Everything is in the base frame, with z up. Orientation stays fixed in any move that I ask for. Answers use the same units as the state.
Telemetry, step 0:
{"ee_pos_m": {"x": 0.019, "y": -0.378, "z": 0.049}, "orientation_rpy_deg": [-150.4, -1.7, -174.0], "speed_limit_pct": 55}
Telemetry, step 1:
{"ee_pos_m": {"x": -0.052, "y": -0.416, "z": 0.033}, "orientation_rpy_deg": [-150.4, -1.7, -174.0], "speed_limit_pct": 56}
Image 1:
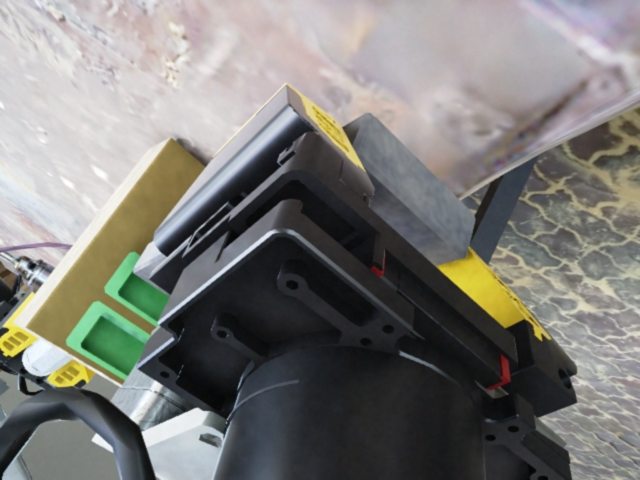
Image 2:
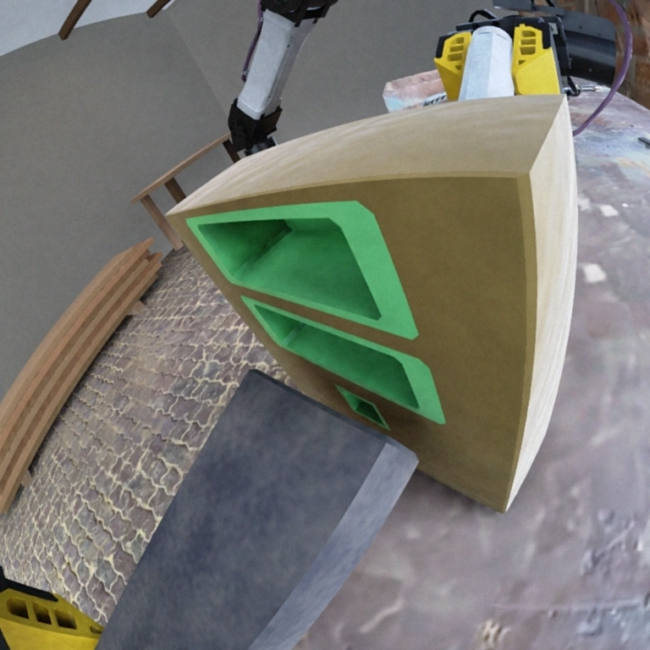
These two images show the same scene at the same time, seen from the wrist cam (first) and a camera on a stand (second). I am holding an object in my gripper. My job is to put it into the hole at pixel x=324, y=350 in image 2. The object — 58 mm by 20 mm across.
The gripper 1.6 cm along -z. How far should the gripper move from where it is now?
{"x": 0.000, "y": 0.000, "z": -0.016}
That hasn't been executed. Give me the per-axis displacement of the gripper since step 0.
{"x": -0.071, "y": -0.038, "z": -0.016}
